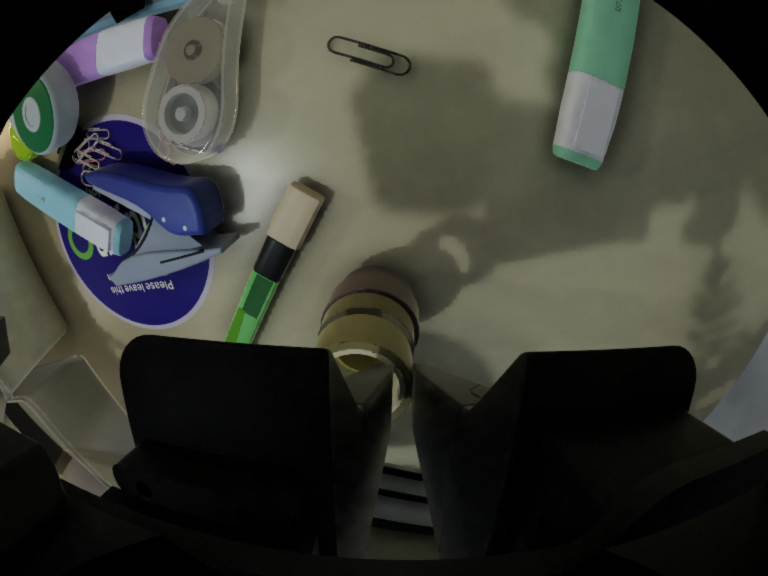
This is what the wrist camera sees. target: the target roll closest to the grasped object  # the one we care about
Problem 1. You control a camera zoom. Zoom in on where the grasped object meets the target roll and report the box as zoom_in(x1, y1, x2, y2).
zoom_in(240, 230, 450, 440)
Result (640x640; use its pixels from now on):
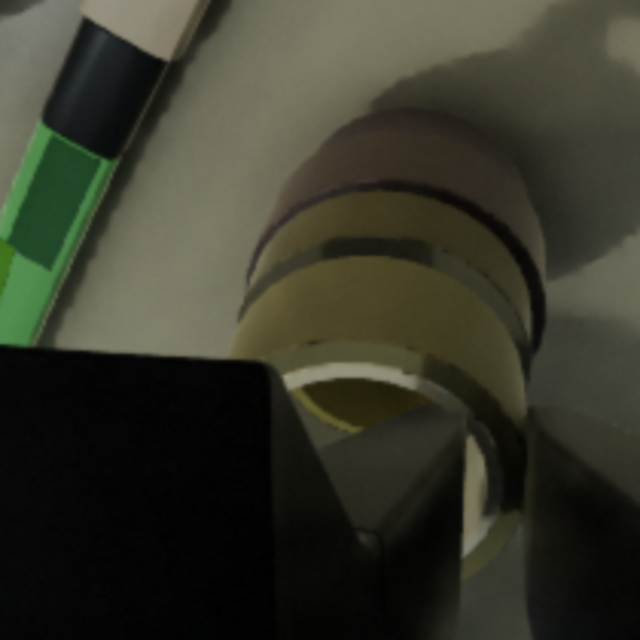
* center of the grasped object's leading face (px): [373, 387]
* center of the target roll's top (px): [380, 363]
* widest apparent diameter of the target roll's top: 298 px
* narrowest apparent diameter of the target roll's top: 232 px
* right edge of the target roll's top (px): [528, 388]
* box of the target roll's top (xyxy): [236, 235, 530, 471]
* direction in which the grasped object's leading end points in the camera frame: [0.03, -0.37, 0.93]
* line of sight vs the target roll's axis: 39°
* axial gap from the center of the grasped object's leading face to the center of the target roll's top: 15 mm
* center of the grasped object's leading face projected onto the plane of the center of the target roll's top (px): [387, 312]
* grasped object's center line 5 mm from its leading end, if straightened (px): [368, 417]
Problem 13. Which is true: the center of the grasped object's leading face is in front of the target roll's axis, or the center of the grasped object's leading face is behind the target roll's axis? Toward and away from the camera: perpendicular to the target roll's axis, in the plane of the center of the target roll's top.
in front
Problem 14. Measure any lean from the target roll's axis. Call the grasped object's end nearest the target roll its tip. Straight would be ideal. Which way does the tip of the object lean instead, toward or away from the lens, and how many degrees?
Away from the lens, 7°
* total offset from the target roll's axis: 8 mm
